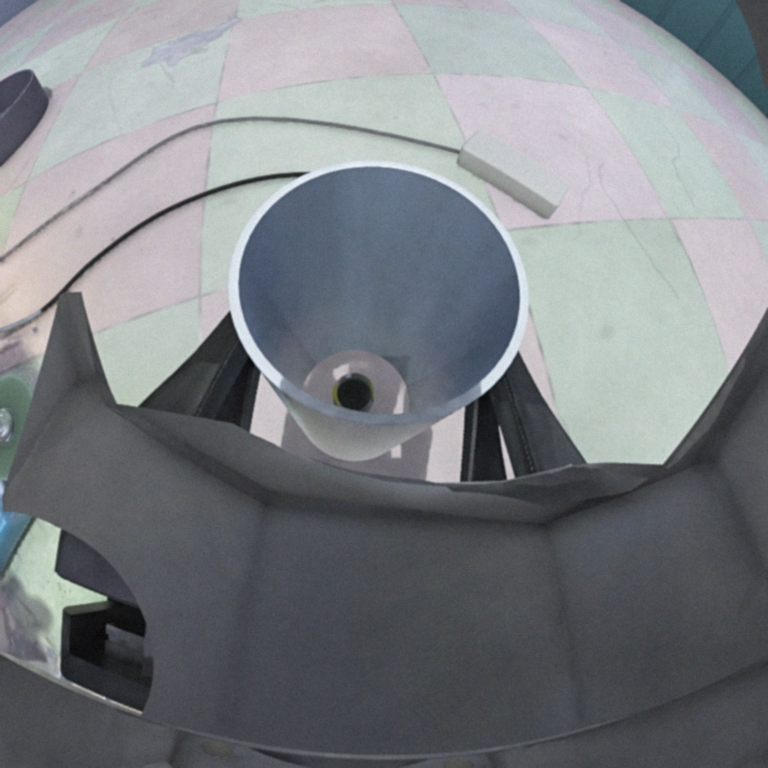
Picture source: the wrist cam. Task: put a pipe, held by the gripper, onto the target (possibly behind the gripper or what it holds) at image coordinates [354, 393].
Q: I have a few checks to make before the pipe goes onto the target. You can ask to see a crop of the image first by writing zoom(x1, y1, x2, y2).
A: zoom(290, 300, 460, 470)
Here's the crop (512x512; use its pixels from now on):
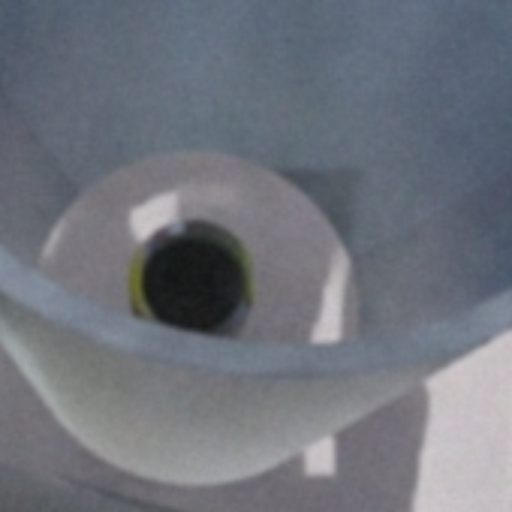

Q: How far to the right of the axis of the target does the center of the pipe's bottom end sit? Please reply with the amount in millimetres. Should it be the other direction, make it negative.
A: 0.3

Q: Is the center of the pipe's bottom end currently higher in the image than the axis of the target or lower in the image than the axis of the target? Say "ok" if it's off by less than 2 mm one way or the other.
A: Lower

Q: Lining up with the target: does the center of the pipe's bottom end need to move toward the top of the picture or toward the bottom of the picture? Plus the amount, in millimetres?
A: 6.8 mm up
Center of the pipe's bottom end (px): [195, 308]
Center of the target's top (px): [192, 280]
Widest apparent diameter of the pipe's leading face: 350 px
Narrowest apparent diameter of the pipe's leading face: 341 px
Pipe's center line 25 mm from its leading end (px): [202, 275]
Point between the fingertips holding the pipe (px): [252, 19]
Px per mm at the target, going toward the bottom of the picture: 5.5

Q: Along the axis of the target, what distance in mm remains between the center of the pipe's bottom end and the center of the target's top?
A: Can't tell exactly from nearly end-on: probably 5 to 27 mm. A side view would settle it.
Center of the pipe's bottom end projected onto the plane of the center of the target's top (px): [193, 317]
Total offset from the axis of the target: 6.8 mm
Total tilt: 0.5 degrees
